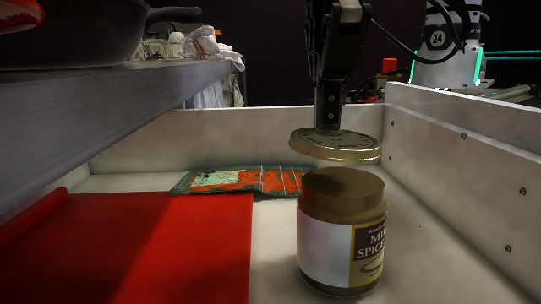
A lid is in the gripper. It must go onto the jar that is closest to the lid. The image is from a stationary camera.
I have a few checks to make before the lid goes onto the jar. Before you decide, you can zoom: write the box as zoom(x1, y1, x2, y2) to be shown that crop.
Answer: zoom(260, 60, 430, 230)
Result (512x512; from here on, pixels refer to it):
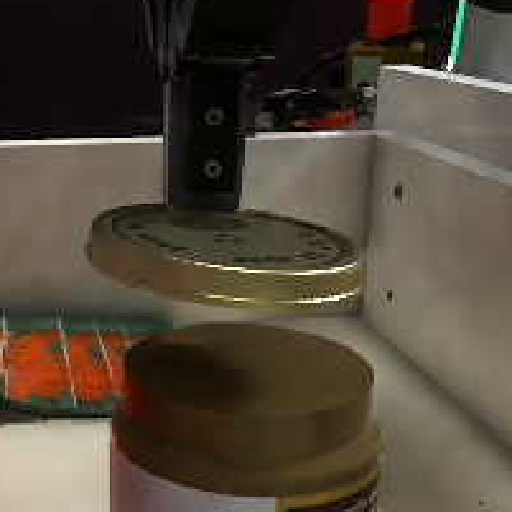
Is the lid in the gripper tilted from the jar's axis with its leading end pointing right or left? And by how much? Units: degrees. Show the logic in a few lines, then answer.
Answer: Leading end at [221, 266]
10 mm back along its center line: [226, 229]
If it were straight, that would be at [223, 229]
The difference has a component of 3.6 px right
At about 3.9 px/mm, that's 3.6 / 3.9 = 0.9 mm
Its tail end leans asin(0.9 / 10) = 5° that way, so its leading end points left
Answer: left, 5°
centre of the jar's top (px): [245, 364]
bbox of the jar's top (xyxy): [124, 324, 375, 415]
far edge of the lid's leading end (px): [224, 234]
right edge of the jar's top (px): [374, 371]
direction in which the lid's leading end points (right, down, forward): [-0.07, 0.95, 0.29]
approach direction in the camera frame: [0.02, 0.96, 0.29]
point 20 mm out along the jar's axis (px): [248, 294]
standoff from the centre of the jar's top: 27.4 mm
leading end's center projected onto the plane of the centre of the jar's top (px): [218, 362]
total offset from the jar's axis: 7.3 mm
